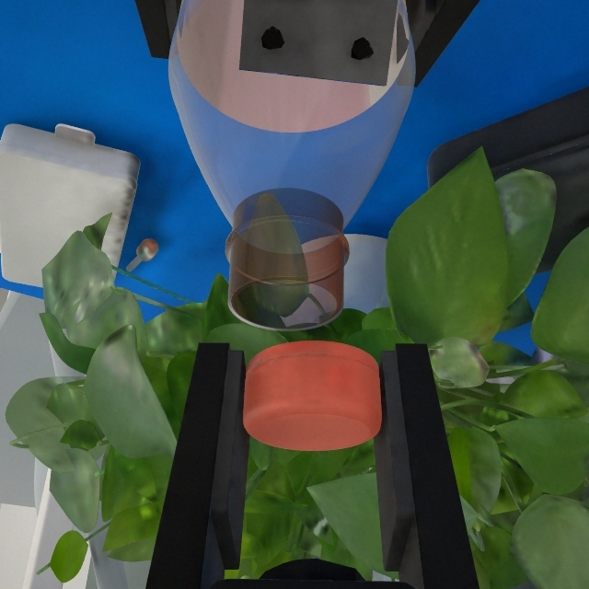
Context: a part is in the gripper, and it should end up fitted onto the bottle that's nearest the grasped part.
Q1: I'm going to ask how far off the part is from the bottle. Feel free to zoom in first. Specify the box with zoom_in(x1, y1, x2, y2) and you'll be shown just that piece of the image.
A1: zoom_in(200, 200, 460, 460)
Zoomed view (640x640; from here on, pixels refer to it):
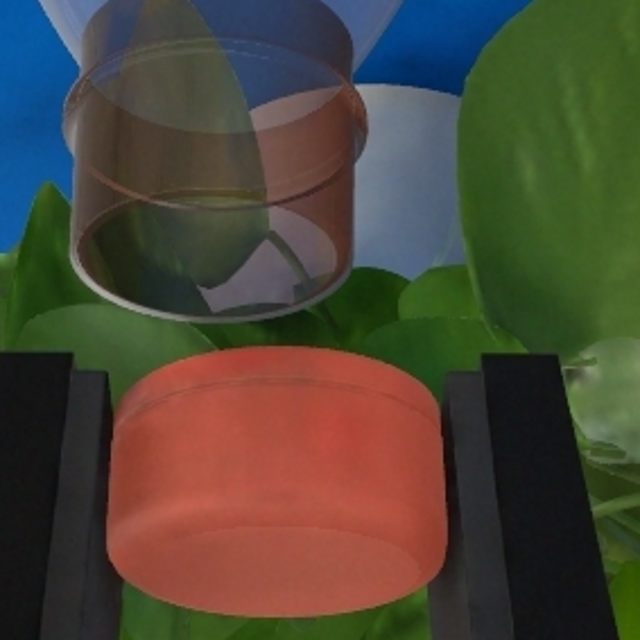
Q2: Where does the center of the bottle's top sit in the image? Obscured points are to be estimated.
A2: (211, 261)
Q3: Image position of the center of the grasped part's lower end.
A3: (277, 415)
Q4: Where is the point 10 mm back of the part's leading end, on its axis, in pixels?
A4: (277, 519)
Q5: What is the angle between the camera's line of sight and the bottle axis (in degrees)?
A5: 61.3
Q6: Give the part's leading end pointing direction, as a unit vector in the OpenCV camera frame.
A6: [0.01, -0.86, 0.51]
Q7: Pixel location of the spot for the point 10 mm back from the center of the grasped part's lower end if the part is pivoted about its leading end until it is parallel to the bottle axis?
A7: (276, 520)
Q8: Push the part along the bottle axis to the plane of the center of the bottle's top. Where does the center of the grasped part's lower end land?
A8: (277, 313)
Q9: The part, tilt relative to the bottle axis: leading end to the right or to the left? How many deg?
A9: 0.6° left
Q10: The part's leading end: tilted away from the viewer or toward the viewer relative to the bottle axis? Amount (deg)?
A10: 0.7° away
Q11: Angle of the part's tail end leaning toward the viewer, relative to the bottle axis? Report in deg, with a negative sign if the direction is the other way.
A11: +0.7
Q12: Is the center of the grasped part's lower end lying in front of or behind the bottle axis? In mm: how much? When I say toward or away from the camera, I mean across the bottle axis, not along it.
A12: 10.1 mm behind
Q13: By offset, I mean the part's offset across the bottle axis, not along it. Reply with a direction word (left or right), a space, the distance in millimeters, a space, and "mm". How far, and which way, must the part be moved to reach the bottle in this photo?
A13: left 6.2 mm
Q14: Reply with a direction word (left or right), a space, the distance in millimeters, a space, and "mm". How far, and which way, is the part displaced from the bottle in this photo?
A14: right 6.2 mm
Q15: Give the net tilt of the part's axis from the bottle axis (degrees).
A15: 1.0
